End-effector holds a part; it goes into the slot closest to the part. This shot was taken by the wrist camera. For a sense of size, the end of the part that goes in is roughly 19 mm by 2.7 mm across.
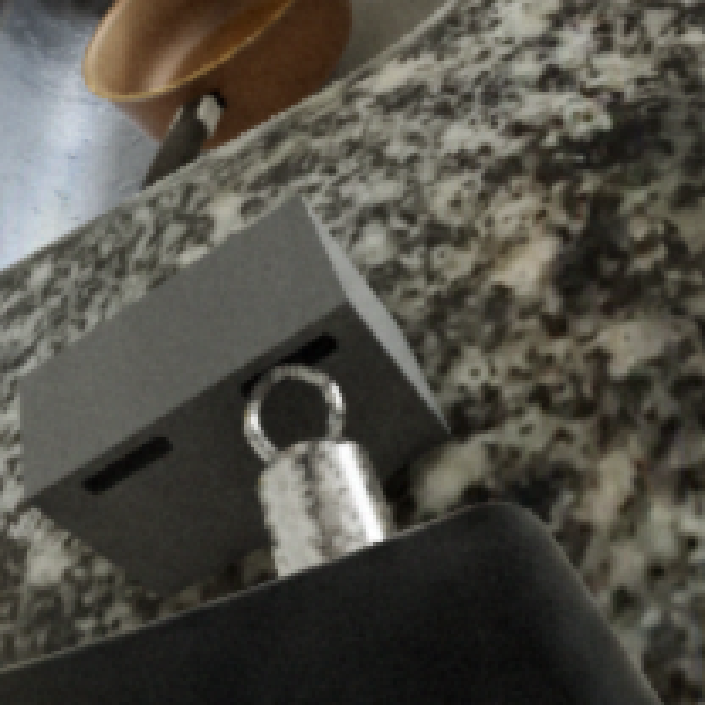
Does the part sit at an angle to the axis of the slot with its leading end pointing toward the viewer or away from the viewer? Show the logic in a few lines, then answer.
If it were straight, the part would be seen about 43° from end-on
It's seen about 49° from end-on
Its rear end leans 49 - 43 = 6° away from the viewer, so its leading end points toward the viewer
So: Toward

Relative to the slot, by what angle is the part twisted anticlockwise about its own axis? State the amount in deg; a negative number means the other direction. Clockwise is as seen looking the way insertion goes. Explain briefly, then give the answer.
Across its leading end, its midline runs from (258, 374) to (298, 359)
Matched to the slot, that would run from (260, 377) to (296, 356)
So it's rolled about 13° clockwise
So: -13

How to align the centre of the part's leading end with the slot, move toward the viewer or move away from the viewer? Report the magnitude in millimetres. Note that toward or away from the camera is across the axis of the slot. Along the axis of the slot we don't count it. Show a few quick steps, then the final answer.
Leading end at (278, 367), slot at (288, 367)
Gap along the axis ≈ 1.5 mm
Pushed straight in, it lands at (276, 362)
Its miss has a component of 8.9 px toward the viewer
Scale that way ≈ 3.75 px/mm
Offset = 8.9 / 3.75 = 2.4 mm
So: 2.4 mm away

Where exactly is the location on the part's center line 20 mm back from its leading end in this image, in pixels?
(303, 446)

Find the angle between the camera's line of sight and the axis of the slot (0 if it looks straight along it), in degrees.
43

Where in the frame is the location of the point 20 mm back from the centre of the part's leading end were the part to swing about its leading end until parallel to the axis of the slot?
(302, 439)

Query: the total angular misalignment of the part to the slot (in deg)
6
